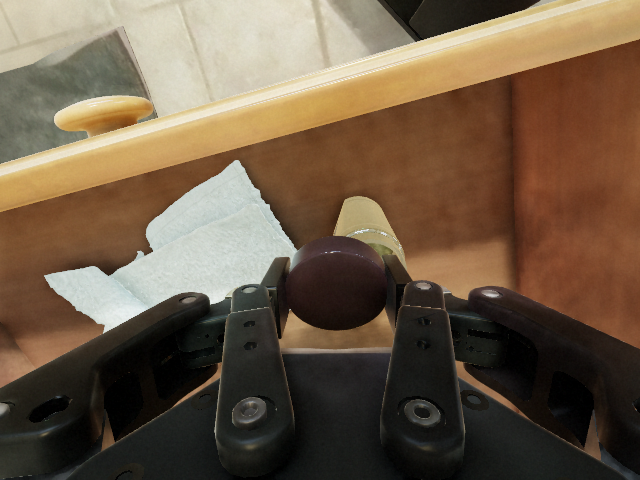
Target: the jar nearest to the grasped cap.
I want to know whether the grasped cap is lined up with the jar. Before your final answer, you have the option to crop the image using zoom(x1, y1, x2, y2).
zoom(170, 150, 440, 420)
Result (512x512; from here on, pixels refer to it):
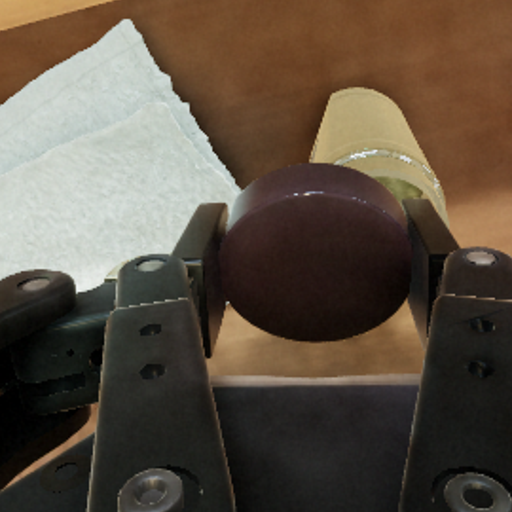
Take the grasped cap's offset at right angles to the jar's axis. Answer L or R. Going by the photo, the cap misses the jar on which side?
L
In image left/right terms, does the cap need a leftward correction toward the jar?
No
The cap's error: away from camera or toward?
Toward the camera.
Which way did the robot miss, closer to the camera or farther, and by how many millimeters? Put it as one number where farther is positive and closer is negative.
-11 mm
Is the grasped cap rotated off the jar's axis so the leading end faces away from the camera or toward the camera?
Toward
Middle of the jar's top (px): (378, 234)
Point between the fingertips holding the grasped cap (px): (315, 236)
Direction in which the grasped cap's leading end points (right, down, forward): [0.03, -0.53, 0.85]
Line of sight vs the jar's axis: 27.9°
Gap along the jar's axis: 21 mm
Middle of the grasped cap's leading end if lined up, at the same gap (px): (387, 273)
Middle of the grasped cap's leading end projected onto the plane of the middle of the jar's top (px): (315, 205)
